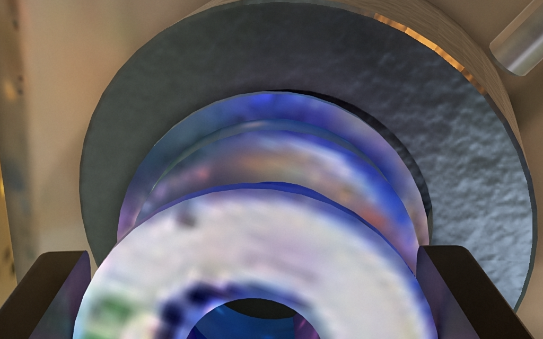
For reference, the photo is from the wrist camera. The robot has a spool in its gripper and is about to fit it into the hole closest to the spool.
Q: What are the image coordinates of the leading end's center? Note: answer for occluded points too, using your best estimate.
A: (266, 253)
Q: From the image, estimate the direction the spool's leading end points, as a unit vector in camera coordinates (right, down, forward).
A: [0.04, -0.14, 0.99]
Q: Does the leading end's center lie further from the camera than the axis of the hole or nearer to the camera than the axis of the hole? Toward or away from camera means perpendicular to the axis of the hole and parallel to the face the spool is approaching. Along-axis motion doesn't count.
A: nearer
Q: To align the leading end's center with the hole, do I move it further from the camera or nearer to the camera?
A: further
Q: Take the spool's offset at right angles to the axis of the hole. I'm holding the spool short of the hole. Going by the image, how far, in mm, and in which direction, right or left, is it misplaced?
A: 2.1 mm, left
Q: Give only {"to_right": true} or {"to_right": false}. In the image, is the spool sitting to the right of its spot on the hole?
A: {"to_right": false}
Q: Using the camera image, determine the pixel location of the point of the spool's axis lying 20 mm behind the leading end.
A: (265, 294)
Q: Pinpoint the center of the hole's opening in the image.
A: (289, 228)
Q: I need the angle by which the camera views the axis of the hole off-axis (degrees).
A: 30
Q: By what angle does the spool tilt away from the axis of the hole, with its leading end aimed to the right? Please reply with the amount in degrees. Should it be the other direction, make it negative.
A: -7
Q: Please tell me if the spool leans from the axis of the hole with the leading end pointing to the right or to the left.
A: left
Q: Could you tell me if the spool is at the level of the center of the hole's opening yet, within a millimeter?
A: no
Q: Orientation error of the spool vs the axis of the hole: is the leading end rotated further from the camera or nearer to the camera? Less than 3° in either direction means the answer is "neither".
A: further
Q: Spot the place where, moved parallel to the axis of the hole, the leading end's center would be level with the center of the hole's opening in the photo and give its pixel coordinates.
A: (287, 205)
